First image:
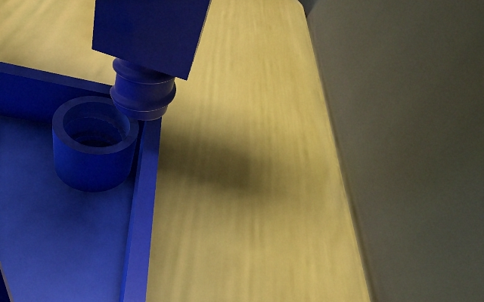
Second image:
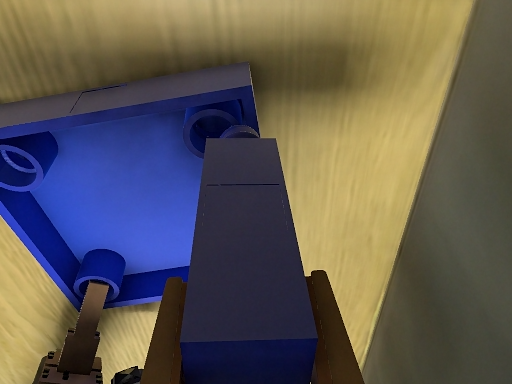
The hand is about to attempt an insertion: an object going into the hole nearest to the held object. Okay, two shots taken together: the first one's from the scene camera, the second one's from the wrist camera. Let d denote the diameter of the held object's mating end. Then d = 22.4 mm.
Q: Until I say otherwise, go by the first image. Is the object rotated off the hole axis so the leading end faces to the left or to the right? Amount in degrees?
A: 0°

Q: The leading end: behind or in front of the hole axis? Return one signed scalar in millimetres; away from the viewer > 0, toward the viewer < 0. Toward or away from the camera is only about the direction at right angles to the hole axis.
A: +0.9

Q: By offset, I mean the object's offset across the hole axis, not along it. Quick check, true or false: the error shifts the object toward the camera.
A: False

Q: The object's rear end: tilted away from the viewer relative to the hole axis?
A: Yes

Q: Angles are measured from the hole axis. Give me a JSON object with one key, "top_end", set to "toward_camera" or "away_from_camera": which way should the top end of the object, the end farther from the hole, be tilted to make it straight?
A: {"top_end": "toward_camera"}

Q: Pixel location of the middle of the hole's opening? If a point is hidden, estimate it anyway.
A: x=97, y=123

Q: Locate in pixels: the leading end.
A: x=140, y=104

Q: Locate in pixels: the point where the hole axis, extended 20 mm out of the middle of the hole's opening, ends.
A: x=100, y=84

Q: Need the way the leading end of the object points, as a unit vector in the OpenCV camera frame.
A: [-0.34, 0.71, 0.61]

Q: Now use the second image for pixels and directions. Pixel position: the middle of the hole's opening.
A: x=212, y=136

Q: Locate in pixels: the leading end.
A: x=240, y=142

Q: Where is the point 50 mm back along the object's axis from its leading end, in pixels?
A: x=242, y=200

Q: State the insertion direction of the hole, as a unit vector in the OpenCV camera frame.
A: [-0.06, -0.64, 0.76]

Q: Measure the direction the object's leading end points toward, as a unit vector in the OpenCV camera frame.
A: [-0.05, -0.55, 0.83]

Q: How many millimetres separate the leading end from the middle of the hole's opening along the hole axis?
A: 13.1 mm

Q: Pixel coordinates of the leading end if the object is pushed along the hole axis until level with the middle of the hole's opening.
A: x=239, y=129

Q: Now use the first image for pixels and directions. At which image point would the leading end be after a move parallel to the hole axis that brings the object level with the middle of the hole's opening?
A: x=135, y=127

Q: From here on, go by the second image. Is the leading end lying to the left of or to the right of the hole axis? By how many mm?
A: Right, 13.8 mm

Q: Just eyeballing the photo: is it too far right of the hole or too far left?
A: It's too far right.
